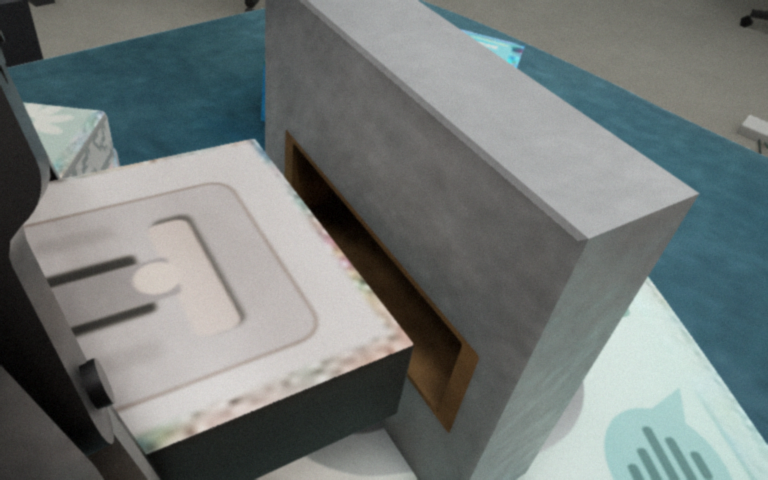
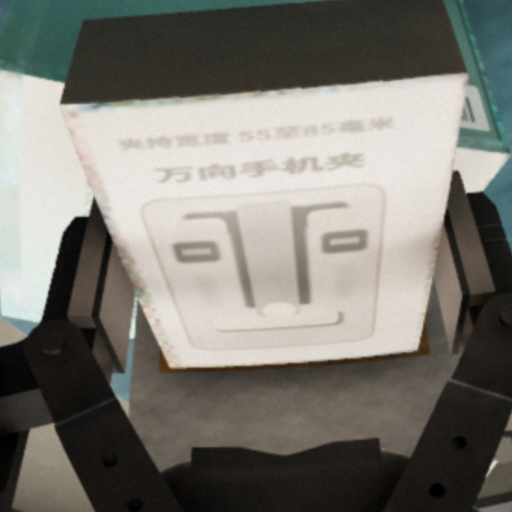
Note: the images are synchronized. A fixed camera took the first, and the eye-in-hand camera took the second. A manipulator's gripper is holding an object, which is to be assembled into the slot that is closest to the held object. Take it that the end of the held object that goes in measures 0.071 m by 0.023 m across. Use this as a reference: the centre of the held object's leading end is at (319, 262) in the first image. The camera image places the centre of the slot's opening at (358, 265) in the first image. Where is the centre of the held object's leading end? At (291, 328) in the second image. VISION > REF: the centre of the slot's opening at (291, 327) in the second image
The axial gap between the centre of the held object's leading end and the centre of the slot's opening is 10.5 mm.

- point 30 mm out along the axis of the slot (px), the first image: (238, 307)
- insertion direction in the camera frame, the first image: [0.84, -0.28, 0.47]
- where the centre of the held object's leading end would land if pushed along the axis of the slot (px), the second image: (293, 342)
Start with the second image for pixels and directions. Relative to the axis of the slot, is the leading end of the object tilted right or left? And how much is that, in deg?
left, 0.3°
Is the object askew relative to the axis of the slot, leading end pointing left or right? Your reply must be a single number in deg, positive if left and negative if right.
0.3
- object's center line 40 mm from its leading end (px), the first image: (135, 325)
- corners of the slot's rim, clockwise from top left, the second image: (176, 299), (404, 283), (414, 351), (173, 368)
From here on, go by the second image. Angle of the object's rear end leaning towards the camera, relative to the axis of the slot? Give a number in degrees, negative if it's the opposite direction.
-1.0
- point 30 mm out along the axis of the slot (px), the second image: (282, 282)
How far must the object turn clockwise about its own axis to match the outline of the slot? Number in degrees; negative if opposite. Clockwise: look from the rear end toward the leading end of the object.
0.2
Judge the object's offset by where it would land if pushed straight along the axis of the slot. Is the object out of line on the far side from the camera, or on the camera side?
On the camera side, 5.0 mm.
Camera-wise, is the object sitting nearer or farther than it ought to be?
nearer
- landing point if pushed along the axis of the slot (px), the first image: (359, 248)
